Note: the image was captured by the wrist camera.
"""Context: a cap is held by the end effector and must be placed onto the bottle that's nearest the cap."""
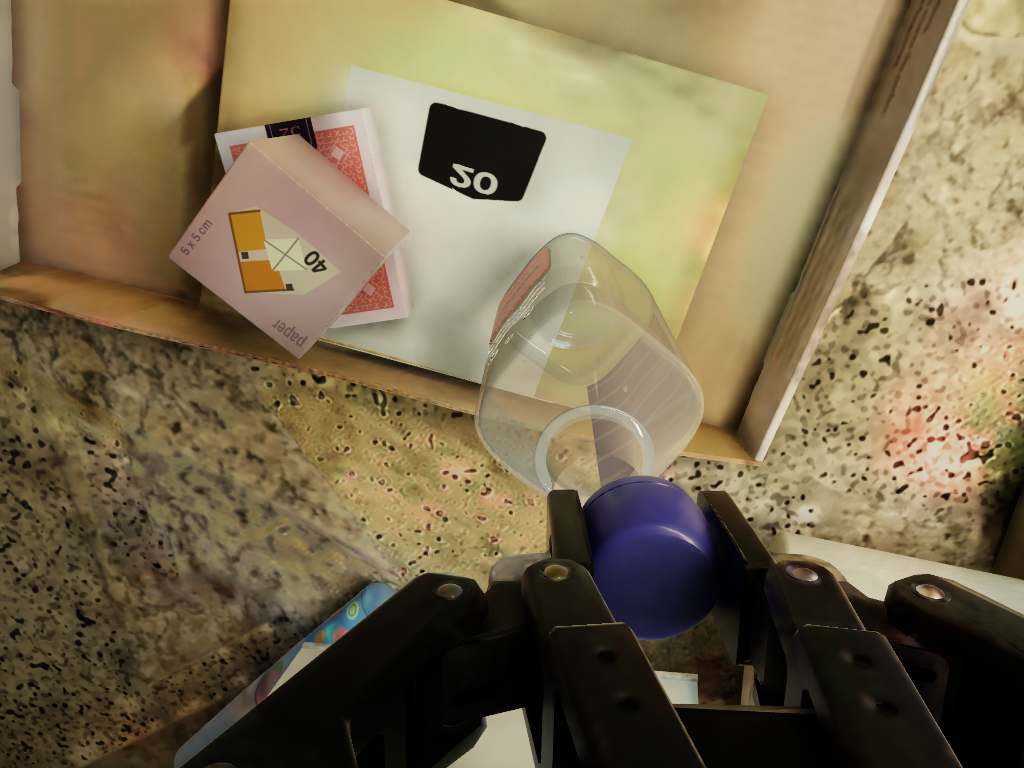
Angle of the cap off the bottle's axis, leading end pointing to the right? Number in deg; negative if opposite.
-2

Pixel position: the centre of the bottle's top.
[598, 495]

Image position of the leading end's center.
[637, 529]

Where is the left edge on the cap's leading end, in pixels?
[575, 539]

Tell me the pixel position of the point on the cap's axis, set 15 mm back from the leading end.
[648, 567]

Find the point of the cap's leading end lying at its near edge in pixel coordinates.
[628, 474]

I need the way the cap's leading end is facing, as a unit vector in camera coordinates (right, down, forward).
[0.02, -0.35, 0.94]

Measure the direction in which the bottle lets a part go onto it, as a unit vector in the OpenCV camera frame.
[0.04, -0.38, 0.93]

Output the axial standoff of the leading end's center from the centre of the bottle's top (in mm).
15

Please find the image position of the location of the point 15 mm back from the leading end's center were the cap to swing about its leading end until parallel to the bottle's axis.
[646, 569]

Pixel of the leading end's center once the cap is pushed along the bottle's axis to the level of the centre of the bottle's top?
[630, 495]
